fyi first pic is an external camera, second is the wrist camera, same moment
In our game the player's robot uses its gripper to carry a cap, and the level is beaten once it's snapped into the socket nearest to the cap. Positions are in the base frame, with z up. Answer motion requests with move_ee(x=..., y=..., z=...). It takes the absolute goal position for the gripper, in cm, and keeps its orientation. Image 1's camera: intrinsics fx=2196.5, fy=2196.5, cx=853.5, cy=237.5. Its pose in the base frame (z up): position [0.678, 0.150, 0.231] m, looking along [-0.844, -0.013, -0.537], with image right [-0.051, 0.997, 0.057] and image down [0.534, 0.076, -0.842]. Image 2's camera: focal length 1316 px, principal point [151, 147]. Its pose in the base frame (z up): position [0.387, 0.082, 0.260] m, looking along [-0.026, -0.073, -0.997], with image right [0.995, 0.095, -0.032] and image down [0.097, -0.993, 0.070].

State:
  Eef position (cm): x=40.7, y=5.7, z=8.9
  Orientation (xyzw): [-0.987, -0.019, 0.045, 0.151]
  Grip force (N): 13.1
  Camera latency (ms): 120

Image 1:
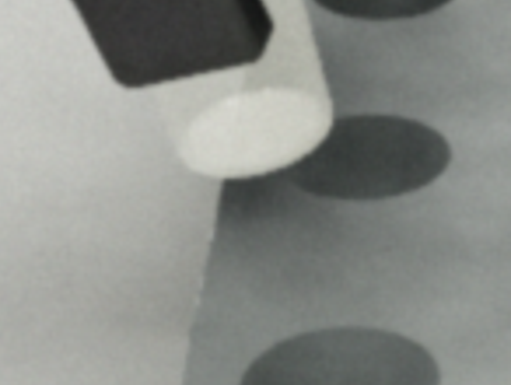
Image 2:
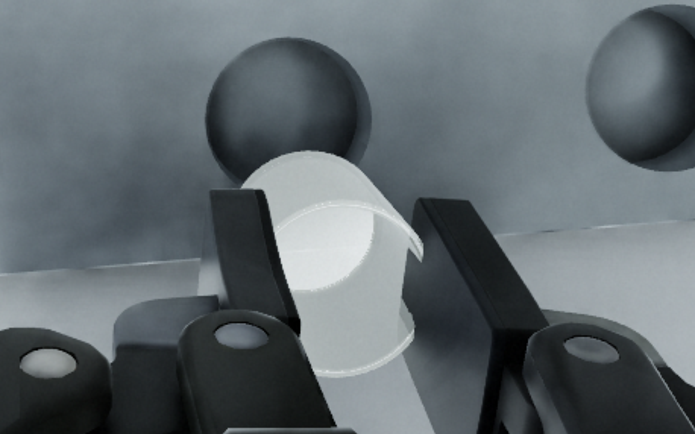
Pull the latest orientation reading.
[-0.987, -0.019, 0.045, 0.151]
